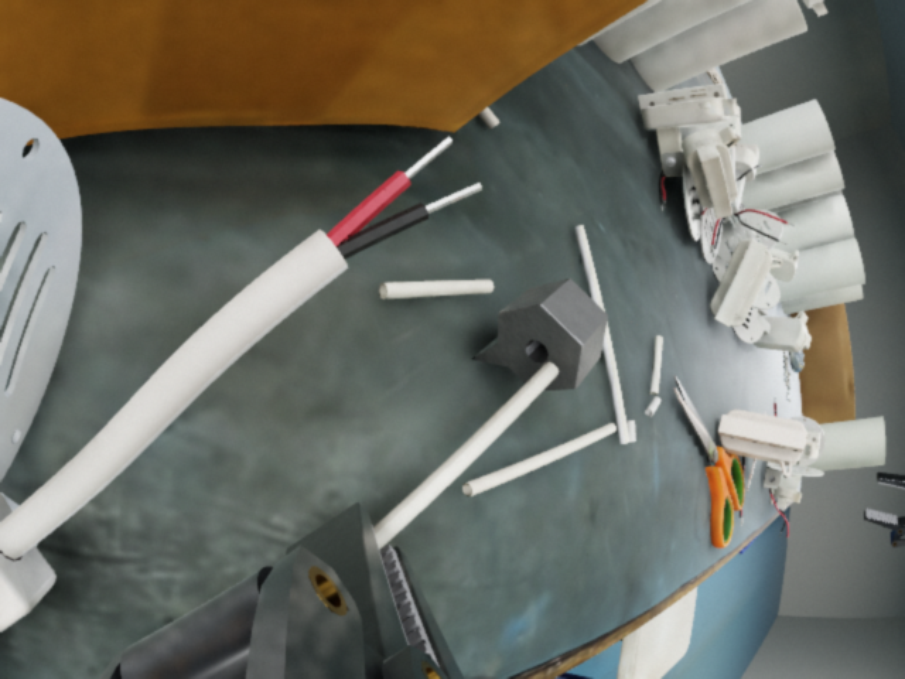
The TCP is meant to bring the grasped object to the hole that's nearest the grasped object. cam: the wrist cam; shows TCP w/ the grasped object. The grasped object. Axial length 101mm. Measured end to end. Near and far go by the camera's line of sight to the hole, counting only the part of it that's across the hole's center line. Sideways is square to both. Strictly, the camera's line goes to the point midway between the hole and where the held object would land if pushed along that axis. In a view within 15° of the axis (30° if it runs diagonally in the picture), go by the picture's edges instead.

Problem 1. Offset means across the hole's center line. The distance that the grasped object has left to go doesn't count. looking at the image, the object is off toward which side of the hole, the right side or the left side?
the right side
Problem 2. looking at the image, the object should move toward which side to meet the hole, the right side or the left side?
the left side
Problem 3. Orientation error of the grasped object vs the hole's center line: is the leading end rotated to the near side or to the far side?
Near side
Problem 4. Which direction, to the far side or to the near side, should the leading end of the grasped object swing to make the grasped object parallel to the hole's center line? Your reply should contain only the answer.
Far side
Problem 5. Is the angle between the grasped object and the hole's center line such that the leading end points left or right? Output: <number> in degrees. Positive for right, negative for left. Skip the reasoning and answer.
1
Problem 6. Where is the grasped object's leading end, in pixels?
(551, 368)
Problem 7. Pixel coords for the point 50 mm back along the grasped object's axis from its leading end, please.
(439, 480)
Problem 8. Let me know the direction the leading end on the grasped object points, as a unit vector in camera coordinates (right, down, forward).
[0.69, -0.56, 0.46]
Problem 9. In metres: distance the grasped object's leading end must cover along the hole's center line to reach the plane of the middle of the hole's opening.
0.0014 m
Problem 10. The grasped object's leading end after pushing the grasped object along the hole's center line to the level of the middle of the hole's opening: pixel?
(554, 366)
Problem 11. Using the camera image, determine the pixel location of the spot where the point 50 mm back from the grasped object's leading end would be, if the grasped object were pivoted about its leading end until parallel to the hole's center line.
(452, 474)
